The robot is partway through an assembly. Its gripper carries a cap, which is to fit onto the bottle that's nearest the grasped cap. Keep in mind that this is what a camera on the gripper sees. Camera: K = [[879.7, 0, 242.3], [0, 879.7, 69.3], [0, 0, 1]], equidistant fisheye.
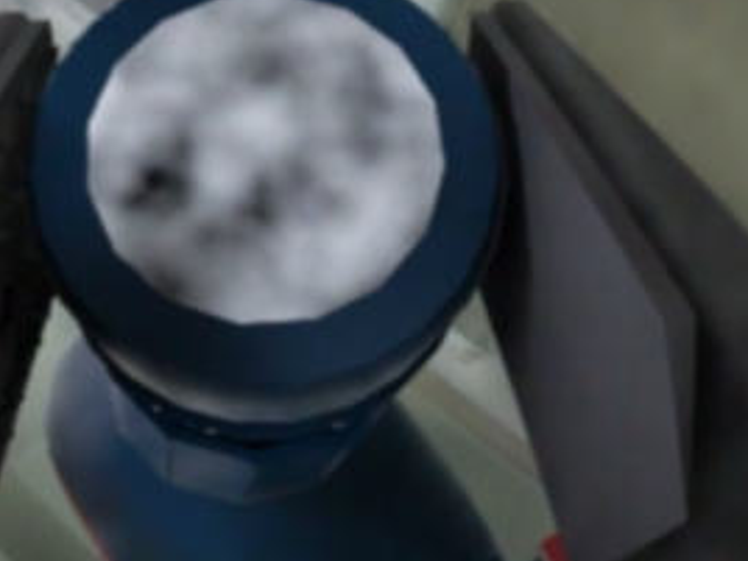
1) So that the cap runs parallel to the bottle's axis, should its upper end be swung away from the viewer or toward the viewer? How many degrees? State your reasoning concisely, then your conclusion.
If it were straight, the cap would be seen about 30° from end-on
It's seen about 17° from end-on
Its upper end leans 30 - 17 = 13° toward the viewer, so its leading end points away from the viewer
Answer: 13 deg away
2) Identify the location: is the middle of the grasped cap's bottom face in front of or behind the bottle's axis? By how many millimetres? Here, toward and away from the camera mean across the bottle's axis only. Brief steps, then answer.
Leading end at (265, 238), bottle at (256, 305)
Gap along the axis ≈ 9.7 mm
Pushed straight on, it lands at (257, 279)
Its miss has a component of 25.5 px away from the viewer
Scale that way ≈ 7.95 px/mm
Offset = 25.5 / 7.95 = 3.2 mm
Answer: 3.2 mm behind
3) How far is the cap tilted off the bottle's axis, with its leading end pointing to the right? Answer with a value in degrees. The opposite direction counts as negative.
+3
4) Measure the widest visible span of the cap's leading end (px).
399
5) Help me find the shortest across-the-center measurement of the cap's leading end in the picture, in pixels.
379
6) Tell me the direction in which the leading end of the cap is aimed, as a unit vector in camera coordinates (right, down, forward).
[0.02, 0.46, 0.89]
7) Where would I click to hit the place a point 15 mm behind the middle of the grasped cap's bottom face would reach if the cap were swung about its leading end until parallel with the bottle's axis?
(280, 156)
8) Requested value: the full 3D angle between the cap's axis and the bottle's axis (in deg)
14
